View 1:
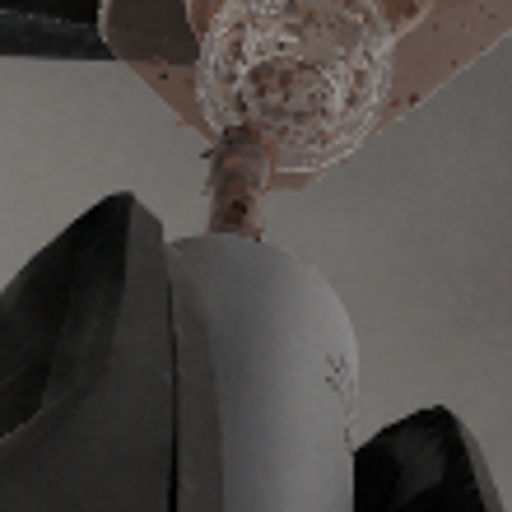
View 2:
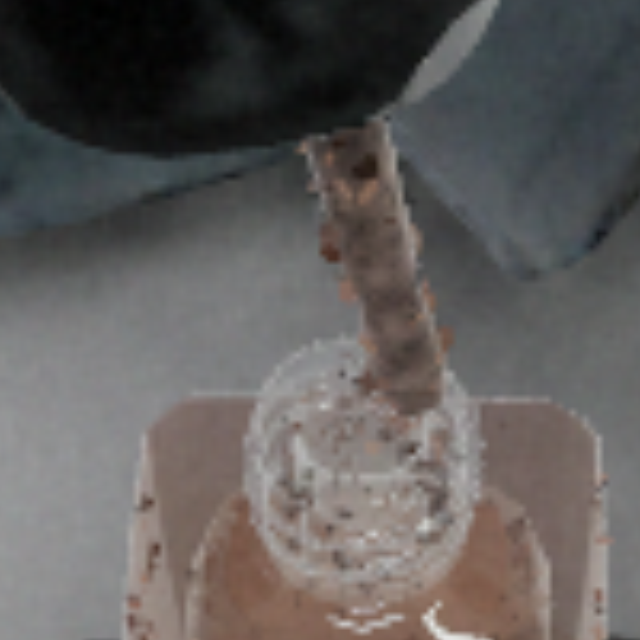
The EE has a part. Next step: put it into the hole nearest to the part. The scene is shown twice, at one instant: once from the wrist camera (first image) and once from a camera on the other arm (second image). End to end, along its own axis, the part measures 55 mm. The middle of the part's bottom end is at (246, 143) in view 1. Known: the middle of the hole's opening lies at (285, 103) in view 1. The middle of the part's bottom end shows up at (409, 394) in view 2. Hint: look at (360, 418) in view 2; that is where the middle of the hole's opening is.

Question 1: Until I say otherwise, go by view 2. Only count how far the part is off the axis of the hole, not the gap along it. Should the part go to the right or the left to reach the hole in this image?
The left
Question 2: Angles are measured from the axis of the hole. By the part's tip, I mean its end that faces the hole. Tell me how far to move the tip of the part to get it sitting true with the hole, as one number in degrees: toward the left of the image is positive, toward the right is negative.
10°
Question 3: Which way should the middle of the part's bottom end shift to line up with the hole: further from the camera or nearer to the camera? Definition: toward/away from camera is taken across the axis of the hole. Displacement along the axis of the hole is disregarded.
further
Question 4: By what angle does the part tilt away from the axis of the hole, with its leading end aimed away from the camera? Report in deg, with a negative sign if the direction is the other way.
0
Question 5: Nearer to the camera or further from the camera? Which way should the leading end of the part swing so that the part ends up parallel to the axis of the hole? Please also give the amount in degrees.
0°
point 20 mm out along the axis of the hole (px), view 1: (232, 294)
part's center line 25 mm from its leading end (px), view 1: (226, 349)
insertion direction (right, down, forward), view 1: [0.21, -0.54, 0.81]
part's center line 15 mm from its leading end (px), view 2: (349, 177)
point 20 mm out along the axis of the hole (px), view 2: (354, 125)
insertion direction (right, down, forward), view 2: [0.00, 0.45, 0.89]
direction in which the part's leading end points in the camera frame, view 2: [0.17, 0.45, 0.88]
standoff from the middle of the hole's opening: 0.0028 m
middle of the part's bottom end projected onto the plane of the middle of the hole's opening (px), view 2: (408, 428)
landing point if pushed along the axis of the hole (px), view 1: (253, 118)
